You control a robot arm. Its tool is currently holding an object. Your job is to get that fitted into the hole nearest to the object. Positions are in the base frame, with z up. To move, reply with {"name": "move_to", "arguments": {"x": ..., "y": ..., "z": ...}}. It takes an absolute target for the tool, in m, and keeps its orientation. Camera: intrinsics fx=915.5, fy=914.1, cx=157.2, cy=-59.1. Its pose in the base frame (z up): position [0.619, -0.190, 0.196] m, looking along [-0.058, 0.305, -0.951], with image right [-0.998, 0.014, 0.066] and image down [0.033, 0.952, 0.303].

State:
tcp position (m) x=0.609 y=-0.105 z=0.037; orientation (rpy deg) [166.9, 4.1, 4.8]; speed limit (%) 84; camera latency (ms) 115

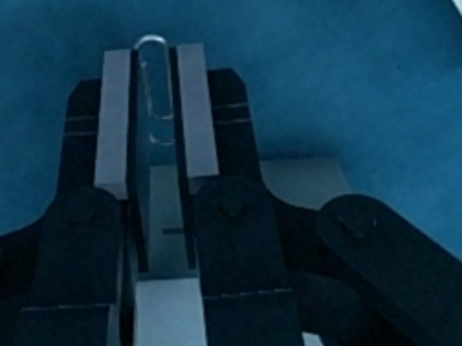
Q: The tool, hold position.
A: {"name": "move_to", "arguments": {"x": 0.609, "y": -0.105, "z": 0.037}}
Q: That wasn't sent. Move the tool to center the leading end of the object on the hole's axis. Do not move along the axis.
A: {"name": "move_to", "arguments": {"x": 0.606, "y": -0.105, "z": 0.037}}
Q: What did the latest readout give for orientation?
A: [166.9, 4.1, 4.8]
